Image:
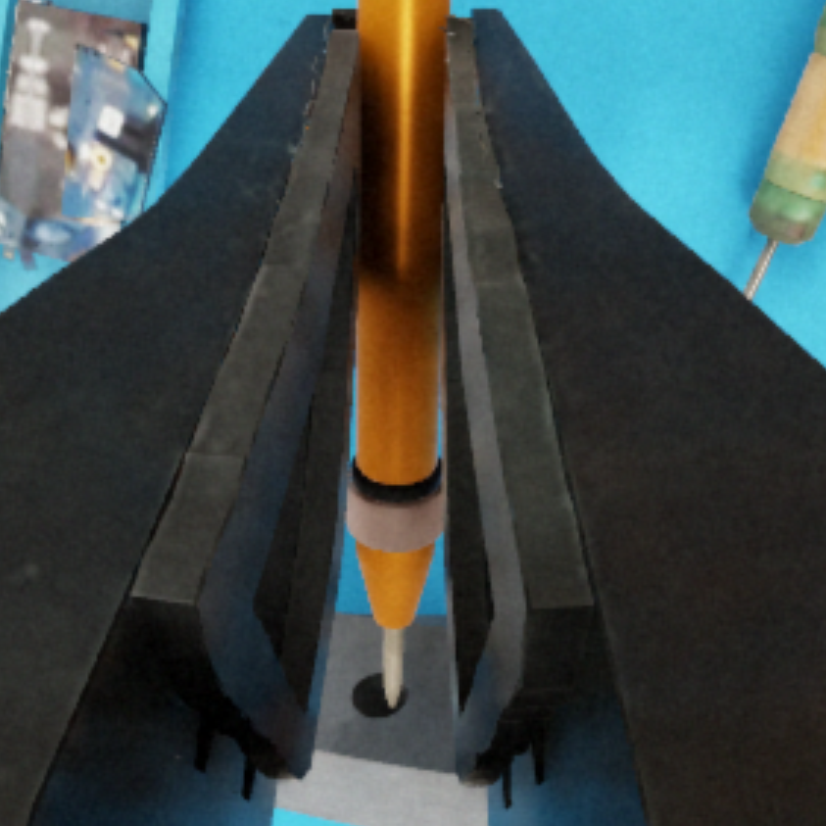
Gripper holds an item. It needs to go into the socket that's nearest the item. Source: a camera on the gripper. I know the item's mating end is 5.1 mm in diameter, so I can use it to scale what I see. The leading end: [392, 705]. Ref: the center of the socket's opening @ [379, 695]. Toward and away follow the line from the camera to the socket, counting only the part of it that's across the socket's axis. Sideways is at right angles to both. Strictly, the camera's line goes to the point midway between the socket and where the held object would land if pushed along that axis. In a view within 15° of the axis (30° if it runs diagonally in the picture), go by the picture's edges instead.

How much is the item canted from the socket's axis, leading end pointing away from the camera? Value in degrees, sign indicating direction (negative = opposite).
-7
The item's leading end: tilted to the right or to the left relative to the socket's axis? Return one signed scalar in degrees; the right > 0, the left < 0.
-18
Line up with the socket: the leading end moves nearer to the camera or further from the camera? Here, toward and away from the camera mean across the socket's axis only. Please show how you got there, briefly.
Leading end at [392, 705], socket at [379, 695]
Gap along the axis ≈ 6.8 mm
Pushed straight in, it lands at [404, 723]
Its miss has a component of 36.4 px nearer to the camera
Scale that way ≈ 6.38 px/mm
Offset = 36.4 / 6.38 = 5.7 mm
Answer: further
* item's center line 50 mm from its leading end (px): [397, 411]
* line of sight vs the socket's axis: 27°
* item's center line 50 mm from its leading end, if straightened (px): [269, 504]
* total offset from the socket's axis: 5.7 mm
